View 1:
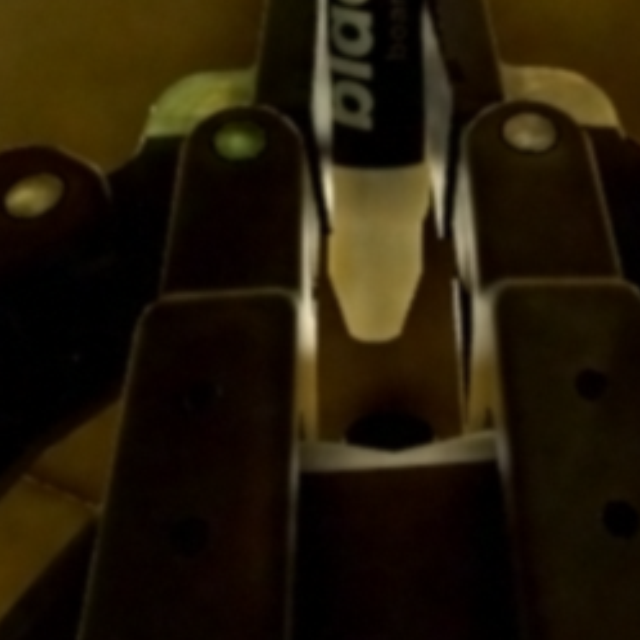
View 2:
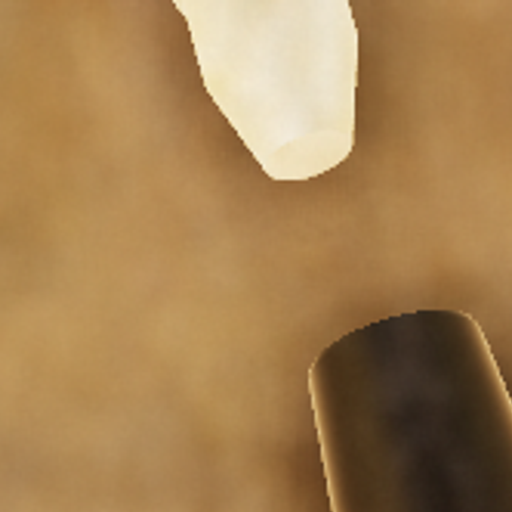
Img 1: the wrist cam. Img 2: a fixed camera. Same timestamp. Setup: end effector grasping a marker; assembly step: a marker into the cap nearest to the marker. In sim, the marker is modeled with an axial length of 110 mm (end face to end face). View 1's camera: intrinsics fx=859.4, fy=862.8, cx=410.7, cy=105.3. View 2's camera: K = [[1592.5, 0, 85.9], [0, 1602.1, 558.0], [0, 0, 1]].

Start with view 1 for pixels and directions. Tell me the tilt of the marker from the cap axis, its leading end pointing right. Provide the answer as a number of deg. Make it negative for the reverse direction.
0.2
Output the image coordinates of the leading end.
(375, 330)
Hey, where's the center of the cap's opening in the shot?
(389, 436)
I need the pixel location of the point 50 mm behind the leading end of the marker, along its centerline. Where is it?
(375, 14)
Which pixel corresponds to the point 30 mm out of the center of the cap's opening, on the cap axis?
(390, 263)
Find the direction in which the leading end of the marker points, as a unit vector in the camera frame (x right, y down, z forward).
[-0.01, 0.98, 0.18]
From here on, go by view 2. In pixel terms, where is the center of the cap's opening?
(392, 352)
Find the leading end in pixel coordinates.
(308, 156)
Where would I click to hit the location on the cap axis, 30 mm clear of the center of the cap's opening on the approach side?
(306, 59)
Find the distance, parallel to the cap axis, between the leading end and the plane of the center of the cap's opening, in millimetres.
19.5 mm
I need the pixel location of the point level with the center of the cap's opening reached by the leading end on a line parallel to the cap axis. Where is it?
(365, 352)
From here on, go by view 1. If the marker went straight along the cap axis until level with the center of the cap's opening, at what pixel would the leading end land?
(374, 442)
